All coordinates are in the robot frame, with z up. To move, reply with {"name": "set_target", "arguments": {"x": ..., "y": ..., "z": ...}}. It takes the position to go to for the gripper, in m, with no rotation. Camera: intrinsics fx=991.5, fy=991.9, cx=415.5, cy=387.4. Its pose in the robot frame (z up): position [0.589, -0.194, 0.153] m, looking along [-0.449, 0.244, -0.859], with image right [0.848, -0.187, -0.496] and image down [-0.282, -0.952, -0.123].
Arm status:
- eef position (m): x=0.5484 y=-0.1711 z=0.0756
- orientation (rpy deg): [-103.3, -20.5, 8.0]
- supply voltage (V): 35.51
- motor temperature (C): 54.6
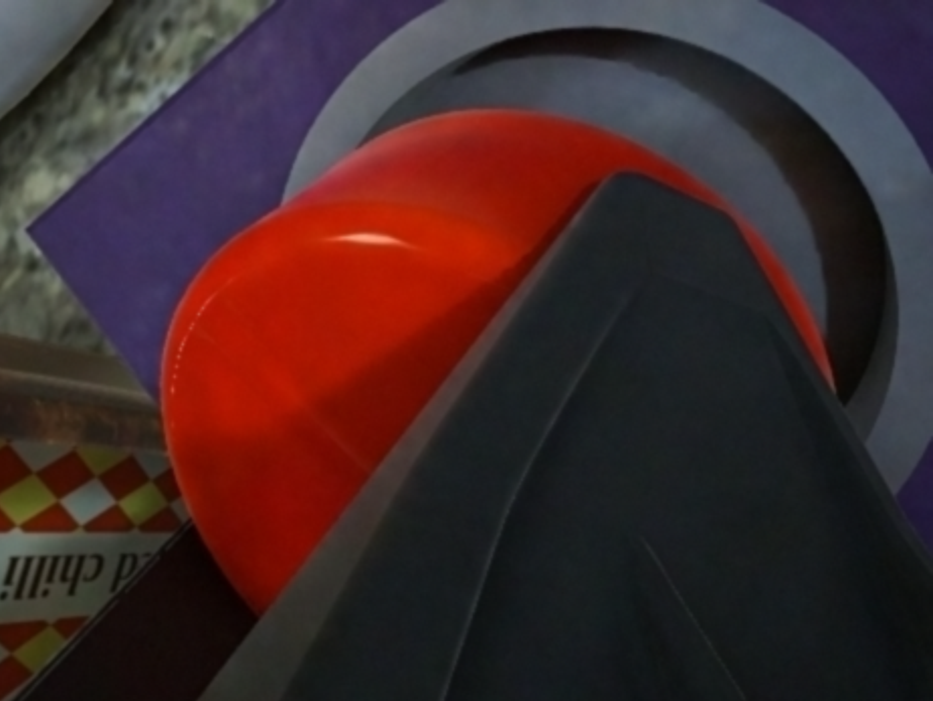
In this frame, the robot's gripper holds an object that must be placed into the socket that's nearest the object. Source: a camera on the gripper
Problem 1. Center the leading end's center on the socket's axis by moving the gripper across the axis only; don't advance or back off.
{"name": "set_target", "arguments": {"x": 0.5539, "y": -0.1688, "z": 0.0770}}
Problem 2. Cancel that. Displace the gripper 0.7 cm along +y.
{"name": "set_target", "arguments": {"x": 0.5484, "y": -0.1641, "z": 0.0756}}
